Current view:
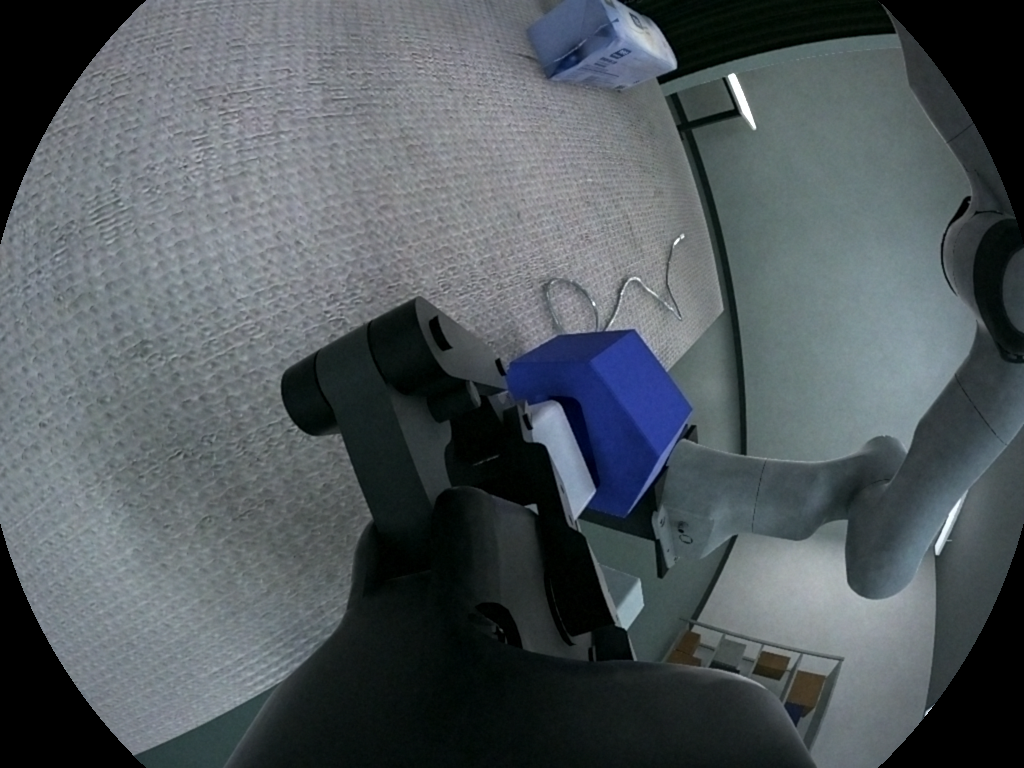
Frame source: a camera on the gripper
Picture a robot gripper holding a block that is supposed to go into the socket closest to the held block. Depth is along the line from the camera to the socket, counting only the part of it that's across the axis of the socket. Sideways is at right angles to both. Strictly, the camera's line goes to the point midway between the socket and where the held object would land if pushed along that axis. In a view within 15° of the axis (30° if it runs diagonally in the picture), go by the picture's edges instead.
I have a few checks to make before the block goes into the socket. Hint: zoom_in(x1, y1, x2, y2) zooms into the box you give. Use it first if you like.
zoom_in(460, 350, 630, 520)
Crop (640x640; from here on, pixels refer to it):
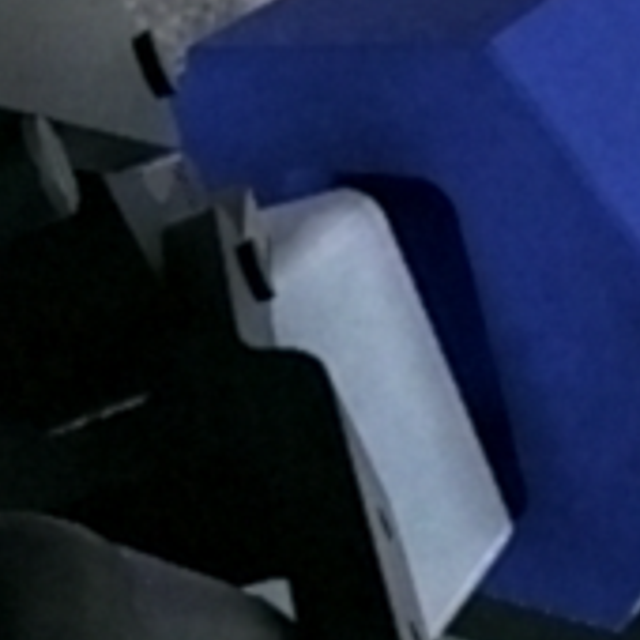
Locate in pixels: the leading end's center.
(359, 387)
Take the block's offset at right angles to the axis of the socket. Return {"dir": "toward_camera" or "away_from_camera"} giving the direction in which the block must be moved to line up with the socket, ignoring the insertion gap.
{"dir": "away_from_camera"}
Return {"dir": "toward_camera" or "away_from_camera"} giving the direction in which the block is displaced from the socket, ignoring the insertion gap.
{"dir": "toward_camera"}
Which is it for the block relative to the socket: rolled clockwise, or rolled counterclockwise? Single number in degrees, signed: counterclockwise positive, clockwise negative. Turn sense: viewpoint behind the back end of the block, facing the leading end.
+11
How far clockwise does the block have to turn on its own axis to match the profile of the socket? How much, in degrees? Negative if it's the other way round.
+11
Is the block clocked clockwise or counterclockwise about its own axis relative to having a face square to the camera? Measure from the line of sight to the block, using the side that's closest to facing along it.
clockwise
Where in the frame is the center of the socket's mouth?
(407, 349)
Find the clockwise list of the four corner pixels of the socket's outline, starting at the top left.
(275, 167), (448, 178), (534, 525), (373, 485)
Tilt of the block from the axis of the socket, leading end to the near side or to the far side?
far side
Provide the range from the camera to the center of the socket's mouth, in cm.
17.6 cm
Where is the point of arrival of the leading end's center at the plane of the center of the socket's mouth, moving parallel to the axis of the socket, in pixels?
(415, 339)
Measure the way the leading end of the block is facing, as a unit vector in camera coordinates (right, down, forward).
[0.57, -0.36, 0.74]
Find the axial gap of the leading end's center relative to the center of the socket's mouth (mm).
11.4 mm
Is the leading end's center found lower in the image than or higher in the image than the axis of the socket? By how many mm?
higher, 0.4 mm
